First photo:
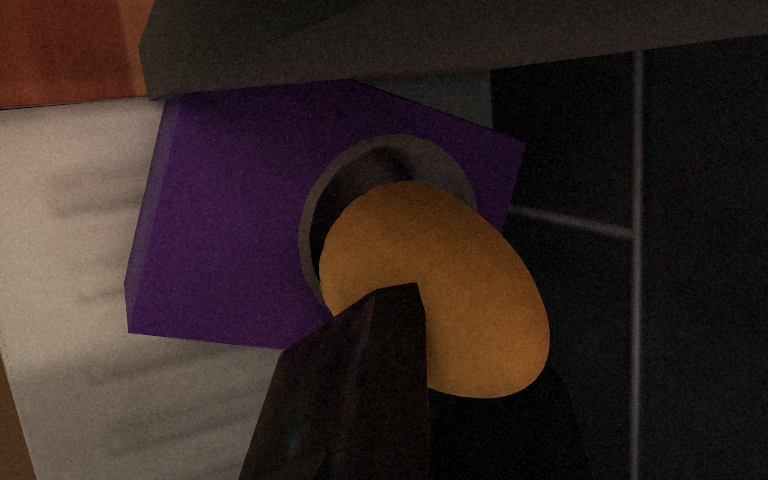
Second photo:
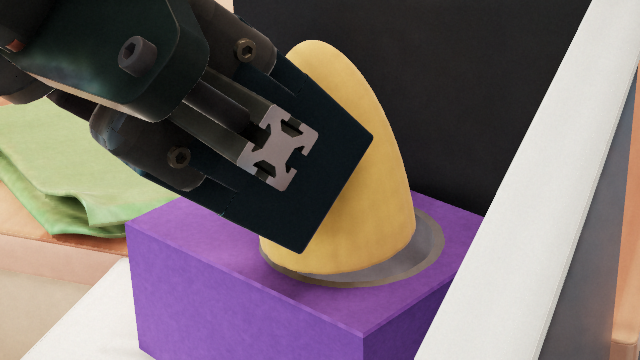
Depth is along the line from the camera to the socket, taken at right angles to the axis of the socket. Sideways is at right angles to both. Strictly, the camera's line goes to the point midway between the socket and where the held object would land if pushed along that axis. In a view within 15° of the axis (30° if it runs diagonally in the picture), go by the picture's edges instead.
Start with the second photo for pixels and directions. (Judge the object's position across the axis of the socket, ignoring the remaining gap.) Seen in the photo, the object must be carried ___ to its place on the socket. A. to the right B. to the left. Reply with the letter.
A

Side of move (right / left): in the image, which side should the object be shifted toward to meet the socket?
Right

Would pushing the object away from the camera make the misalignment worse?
No

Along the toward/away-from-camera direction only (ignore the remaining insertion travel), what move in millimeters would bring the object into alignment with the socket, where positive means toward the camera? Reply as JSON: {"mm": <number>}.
{"mm": -3.9}

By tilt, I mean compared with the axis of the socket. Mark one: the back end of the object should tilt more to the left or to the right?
right

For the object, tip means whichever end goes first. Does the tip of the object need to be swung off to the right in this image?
No.

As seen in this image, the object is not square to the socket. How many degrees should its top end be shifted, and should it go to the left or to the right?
5 degrees, to the right

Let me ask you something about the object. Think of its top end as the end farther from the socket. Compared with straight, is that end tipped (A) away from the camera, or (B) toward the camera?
B

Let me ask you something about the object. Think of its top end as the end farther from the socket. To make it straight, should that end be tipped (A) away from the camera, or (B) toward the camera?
A
